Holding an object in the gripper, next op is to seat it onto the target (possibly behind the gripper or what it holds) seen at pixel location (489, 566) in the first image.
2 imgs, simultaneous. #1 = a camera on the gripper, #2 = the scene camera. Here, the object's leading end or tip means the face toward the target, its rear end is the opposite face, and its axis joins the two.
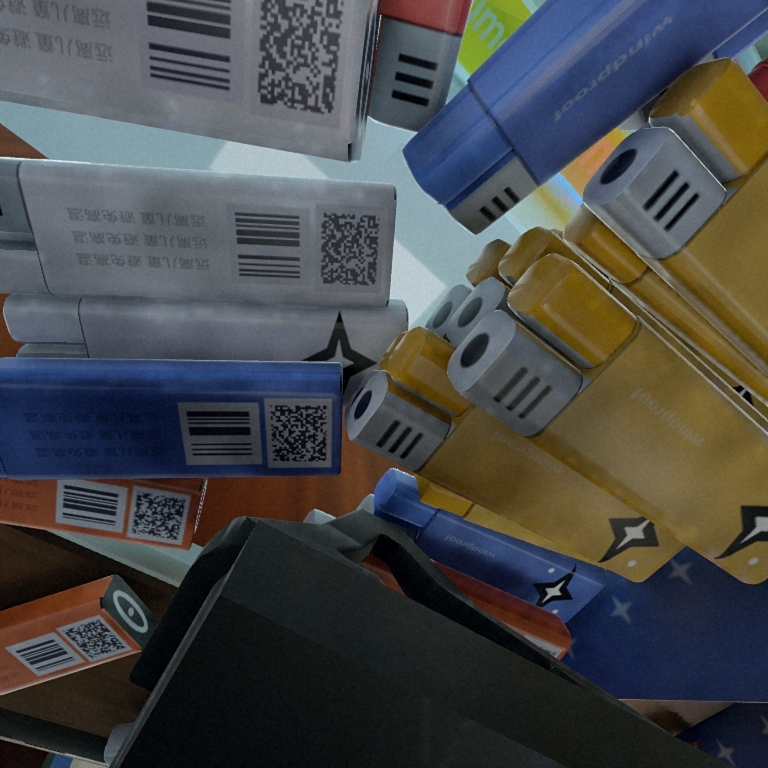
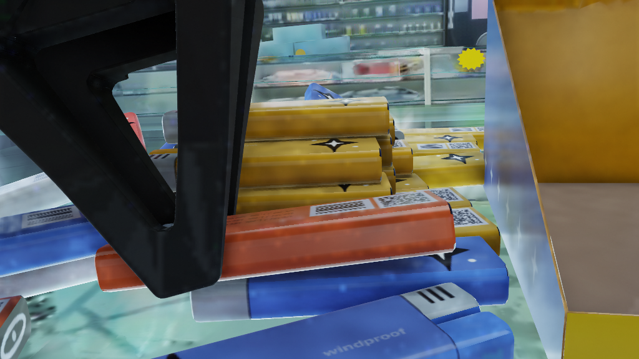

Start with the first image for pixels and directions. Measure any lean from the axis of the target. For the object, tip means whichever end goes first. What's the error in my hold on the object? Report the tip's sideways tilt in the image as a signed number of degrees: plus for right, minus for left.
-4°
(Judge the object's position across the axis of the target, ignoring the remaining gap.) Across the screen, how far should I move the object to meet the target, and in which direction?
21.2 mm to the right
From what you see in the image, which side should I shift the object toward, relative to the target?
The right
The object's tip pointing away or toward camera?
away
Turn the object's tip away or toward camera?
toward
